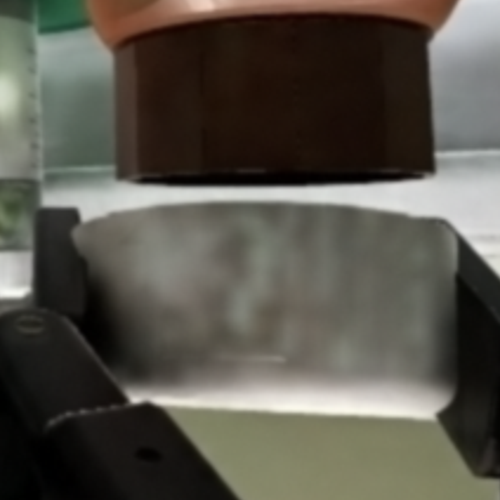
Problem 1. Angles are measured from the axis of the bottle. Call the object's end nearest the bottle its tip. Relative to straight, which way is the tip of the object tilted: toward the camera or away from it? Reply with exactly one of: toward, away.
away
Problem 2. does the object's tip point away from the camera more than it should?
yes
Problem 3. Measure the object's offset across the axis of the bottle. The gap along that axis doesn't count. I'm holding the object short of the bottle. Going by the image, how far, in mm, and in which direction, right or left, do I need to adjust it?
2.8 mm, right
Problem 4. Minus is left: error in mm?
-2.8 mm
